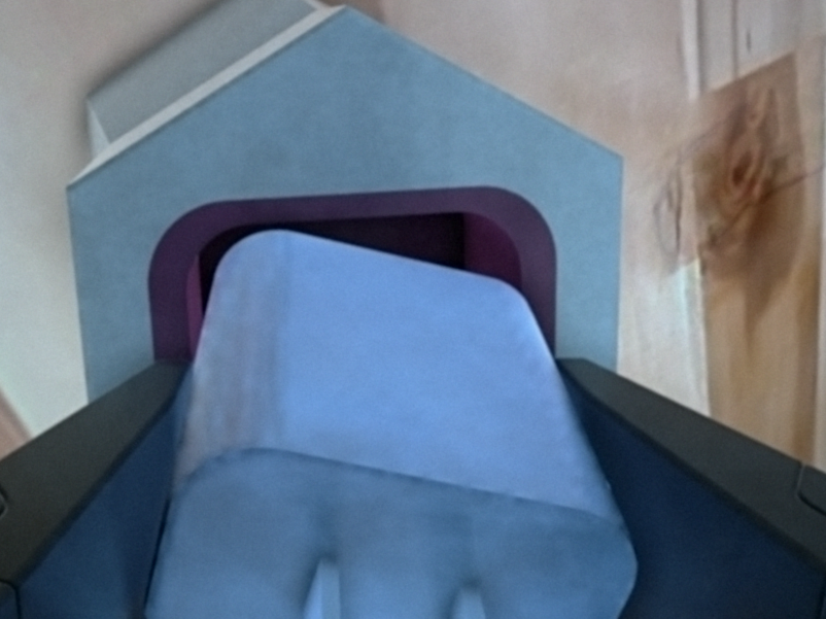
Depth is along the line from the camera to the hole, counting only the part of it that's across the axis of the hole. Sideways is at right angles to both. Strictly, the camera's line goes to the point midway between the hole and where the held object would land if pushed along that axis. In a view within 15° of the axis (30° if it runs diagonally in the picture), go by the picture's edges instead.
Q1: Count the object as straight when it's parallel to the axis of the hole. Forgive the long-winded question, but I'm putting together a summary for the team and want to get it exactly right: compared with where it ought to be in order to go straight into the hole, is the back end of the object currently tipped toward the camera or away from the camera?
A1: Away

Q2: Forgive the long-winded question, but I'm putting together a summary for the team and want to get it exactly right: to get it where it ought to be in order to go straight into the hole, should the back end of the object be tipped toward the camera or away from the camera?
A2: Toward

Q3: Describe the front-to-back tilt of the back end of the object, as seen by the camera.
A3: Leaning away from the camera

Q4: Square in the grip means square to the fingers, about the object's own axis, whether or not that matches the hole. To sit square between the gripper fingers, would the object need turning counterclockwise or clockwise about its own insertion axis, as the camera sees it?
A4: Counterclockwise

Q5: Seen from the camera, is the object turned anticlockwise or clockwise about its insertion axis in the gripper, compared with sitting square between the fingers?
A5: Clockwise

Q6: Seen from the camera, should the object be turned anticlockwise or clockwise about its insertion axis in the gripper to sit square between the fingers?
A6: Anticlockwise

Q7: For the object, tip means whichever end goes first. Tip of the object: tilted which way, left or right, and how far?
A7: 8° to the right

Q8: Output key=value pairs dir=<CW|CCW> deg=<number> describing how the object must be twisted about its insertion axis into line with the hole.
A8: dir=CCW deg=16

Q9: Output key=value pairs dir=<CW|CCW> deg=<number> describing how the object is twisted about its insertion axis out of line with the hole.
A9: dir=CW deg=16

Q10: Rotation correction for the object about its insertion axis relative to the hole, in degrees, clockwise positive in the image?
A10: -16
